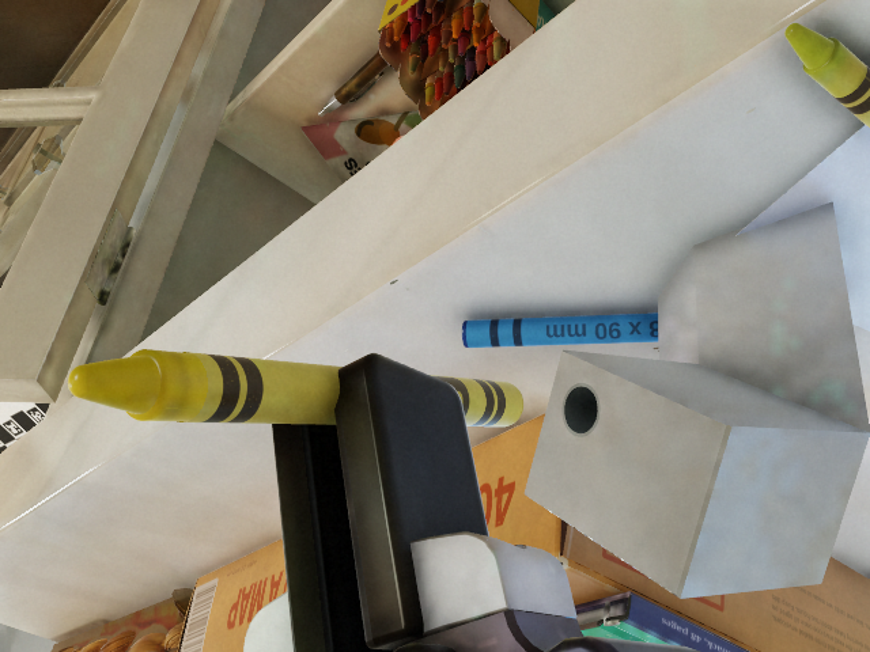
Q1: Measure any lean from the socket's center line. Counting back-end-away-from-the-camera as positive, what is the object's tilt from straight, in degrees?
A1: -21 degrees
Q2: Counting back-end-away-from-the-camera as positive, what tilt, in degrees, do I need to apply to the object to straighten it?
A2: 21 degrees
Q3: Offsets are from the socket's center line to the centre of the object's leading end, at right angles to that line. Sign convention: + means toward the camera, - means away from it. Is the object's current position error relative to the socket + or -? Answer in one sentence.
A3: The error is +.
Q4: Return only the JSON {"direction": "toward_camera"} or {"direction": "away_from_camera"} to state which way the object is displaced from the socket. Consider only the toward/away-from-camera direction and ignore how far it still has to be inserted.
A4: {"direction": "toward_camera"}
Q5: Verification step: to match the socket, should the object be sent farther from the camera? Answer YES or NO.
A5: YES
